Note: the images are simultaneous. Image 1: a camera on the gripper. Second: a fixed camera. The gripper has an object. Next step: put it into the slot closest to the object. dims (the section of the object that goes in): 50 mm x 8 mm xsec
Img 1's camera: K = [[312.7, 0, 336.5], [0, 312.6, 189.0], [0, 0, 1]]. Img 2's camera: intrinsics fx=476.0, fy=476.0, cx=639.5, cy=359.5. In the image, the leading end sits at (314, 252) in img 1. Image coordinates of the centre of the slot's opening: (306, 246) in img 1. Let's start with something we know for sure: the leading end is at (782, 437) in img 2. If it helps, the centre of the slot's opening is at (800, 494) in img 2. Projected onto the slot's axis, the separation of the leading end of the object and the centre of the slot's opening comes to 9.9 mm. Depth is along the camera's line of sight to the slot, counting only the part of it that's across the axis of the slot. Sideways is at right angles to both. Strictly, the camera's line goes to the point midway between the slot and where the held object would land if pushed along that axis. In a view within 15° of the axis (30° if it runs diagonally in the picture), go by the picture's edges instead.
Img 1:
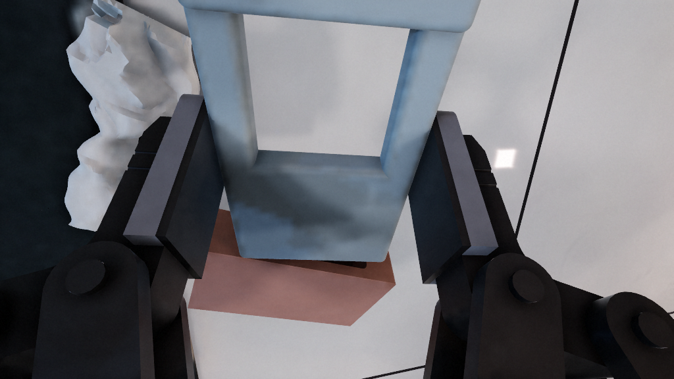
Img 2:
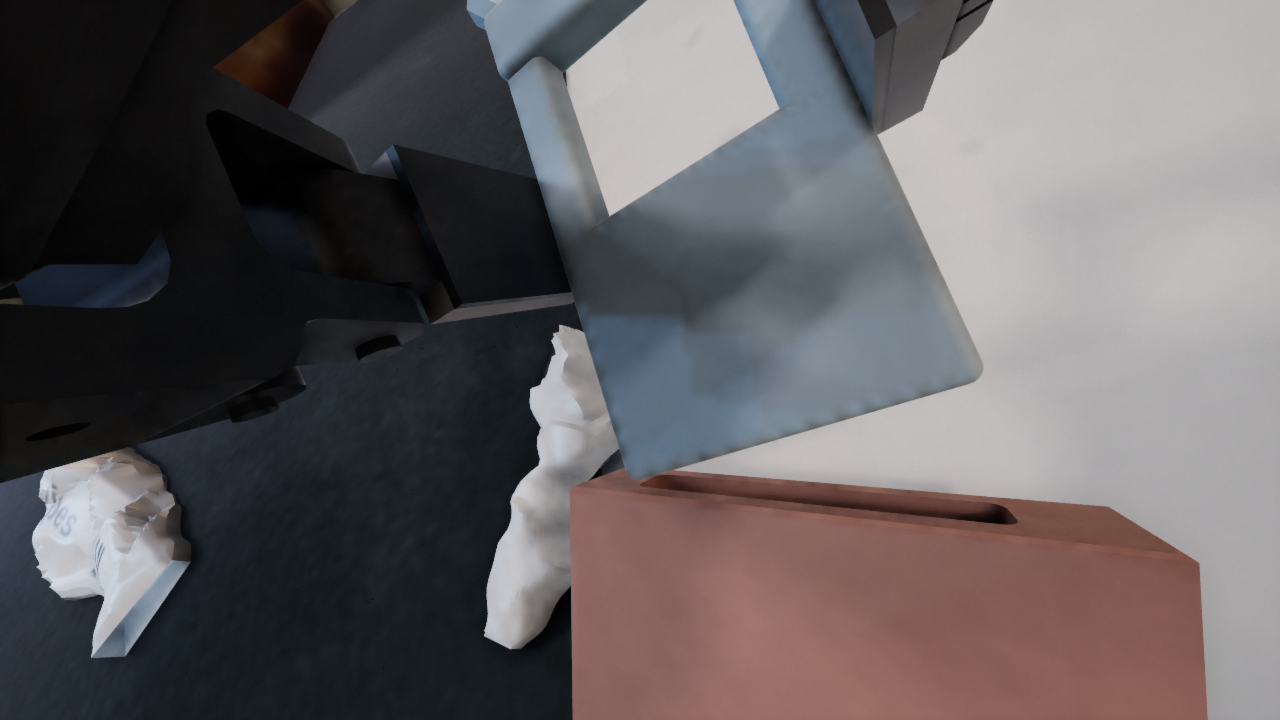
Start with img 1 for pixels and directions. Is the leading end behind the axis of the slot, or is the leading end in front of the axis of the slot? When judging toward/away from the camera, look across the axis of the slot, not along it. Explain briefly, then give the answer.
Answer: Img 1: leading end at (314, 252), slot at (306, 246)
Img 2: leading end at (782, 437), slot at (800, 494)
Let g be the gap along the axis, d the offset away from img 1's camera, and s the offset to the right in img 1
s ≈ 3.5 mm
In img 1 it looks -0.4 mm out along the axis: 0.64 g + 0.77 d - 0.02 s = -0.4
In img 2 it looks 7.5 mm out along the axis: 0.97 g + 0.19 d - 0.14 s = 7.5
Solving: g = 9.9 mm, d = -8.7 mm
So: In front
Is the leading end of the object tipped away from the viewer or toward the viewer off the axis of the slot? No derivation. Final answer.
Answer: Away
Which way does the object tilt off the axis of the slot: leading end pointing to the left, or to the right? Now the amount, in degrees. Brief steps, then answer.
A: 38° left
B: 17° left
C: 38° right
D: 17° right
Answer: Leading end at (314, 252)
50 mm back along its center line: (321, 133)
If it were straight, that would be at (385, 145)
The difference has a component of 58.9 px to the left
At about 4.06 px/mm, that's 58.9 / 4.06 = 14.5 mm
Its tail end leans asin(14.5 / 50) = 17° that way, so its leading end points to the right
So: D
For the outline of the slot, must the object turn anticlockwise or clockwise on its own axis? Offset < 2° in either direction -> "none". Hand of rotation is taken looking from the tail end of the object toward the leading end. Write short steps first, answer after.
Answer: Across its leading end, its midline runs from (241, 250) to (383, 254)
Matched to the slot, that would run from (241, 253) to (383, 251)
So it's rolled about 3° clockwise
So: Anticlockwise
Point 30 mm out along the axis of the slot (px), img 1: (337, 196)
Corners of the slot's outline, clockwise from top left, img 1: (240, 221), (364, 247), (367, 269), (235, 245)
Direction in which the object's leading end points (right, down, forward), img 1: [-0.09, 0.71, 0.70]
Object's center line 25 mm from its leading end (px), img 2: (722, 276)
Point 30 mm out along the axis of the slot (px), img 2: (795, 302)
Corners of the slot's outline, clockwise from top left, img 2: (635, 486), (661, 473), (1003, 504), (1022, 526)
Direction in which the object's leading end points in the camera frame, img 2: [0.30, 0.94, -0.18]
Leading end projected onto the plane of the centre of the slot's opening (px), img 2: (784, 508)
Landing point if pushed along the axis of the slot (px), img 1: (304, 266)
